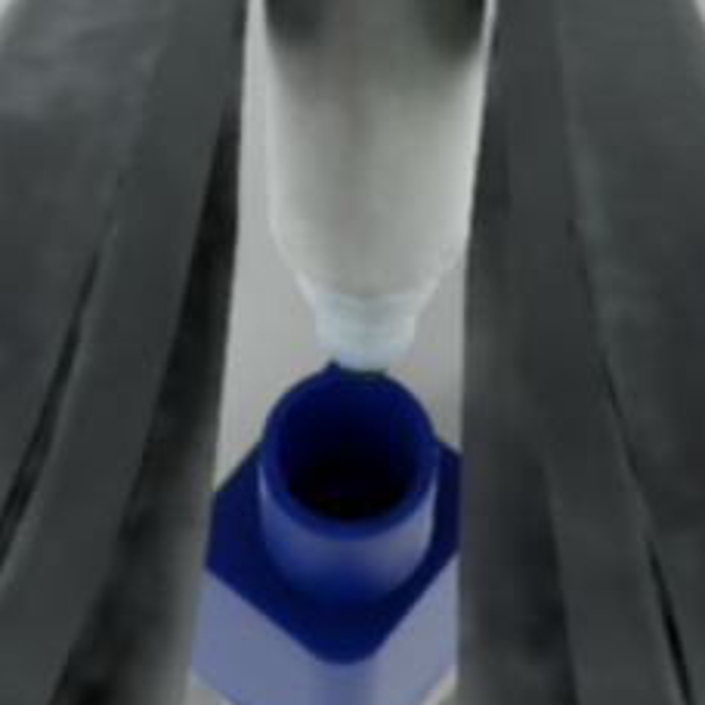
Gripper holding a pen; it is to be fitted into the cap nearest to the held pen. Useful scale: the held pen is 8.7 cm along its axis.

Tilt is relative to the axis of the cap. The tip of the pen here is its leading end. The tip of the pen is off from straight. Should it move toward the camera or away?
away

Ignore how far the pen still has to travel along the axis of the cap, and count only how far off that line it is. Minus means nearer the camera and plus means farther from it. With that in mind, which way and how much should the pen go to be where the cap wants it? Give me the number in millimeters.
-3.0 mm

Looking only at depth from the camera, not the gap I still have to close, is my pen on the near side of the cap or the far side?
It's on the far side.

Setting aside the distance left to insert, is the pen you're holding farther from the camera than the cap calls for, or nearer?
Farther

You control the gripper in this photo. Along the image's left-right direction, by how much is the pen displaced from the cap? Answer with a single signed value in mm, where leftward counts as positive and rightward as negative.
-0.7 mm

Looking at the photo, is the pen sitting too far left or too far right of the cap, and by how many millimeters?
Too far right, 0.7 mm
